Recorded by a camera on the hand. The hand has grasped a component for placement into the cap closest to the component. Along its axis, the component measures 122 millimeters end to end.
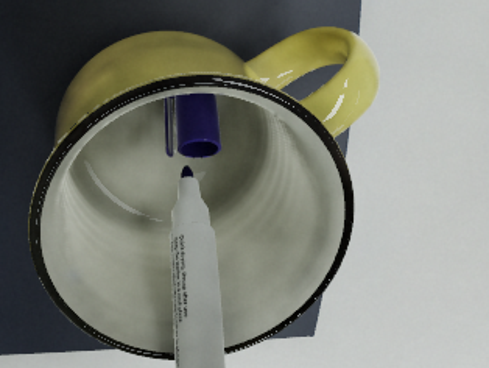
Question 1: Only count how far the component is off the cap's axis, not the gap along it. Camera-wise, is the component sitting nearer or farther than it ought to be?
farther
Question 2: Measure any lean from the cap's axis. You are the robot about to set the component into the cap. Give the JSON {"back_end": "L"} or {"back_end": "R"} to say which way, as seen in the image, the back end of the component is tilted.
{"back_end": "R"}
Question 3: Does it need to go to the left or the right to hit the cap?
right
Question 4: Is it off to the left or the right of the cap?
left
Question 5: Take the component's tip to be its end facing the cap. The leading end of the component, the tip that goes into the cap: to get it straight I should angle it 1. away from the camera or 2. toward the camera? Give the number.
2
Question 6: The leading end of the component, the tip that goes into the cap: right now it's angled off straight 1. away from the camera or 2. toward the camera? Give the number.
1
